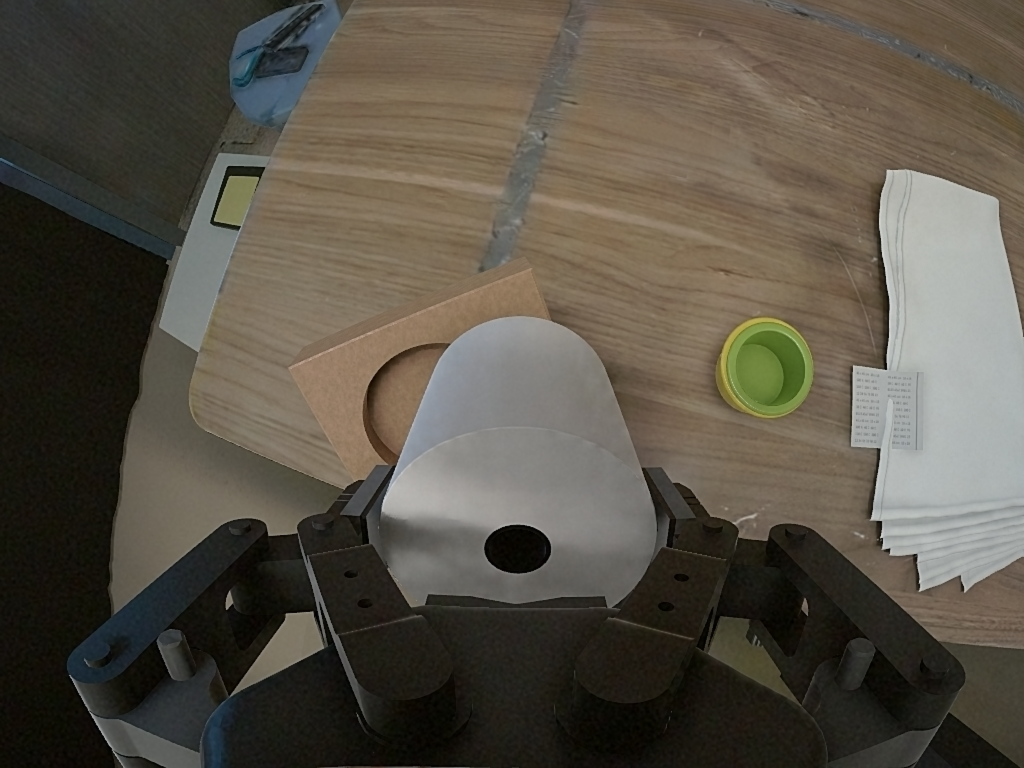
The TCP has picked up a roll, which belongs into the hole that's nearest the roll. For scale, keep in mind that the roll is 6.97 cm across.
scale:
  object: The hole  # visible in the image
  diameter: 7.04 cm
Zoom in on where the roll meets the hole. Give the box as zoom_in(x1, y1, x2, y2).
zoom_in(140, 90, 710, 660)
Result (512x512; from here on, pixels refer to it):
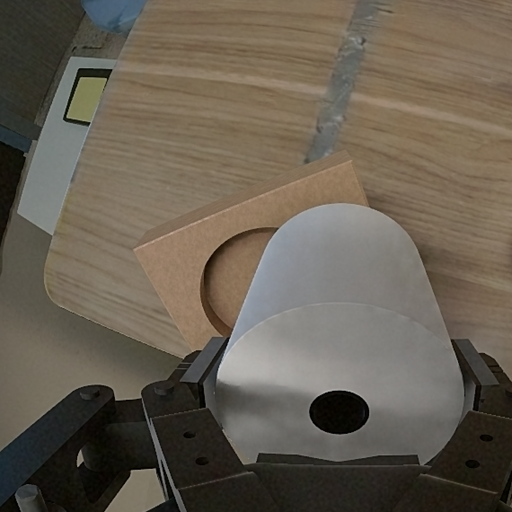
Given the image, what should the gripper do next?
Tilt the roll's rear end 7° right, pivoting on its leading end. Move the roll 32 mm left and 18 mm away from the camera. Then guide it straight in.
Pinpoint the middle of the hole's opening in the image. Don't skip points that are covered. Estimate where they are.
(270, 294)
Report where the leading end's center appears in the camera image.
(341, 282)
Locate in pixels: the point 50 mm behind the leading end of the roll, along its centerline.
(340, 350)
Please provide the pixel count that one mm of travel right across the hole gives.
2.0
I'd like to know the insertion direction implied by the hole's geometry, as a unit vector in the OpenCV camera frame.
[-0.10, -0.41, 0.91]
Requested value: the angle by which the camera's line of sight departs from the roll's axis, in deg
26°
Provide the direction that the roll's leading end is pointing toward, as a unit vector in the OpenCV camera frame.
[0.02, -0.41, 0.91]
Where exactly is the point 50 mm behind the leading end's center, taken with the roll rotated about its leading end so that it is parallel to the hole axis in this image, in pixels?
(358, 349)
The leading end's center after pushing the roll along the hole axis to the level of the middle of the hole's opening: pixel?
(334, 256)
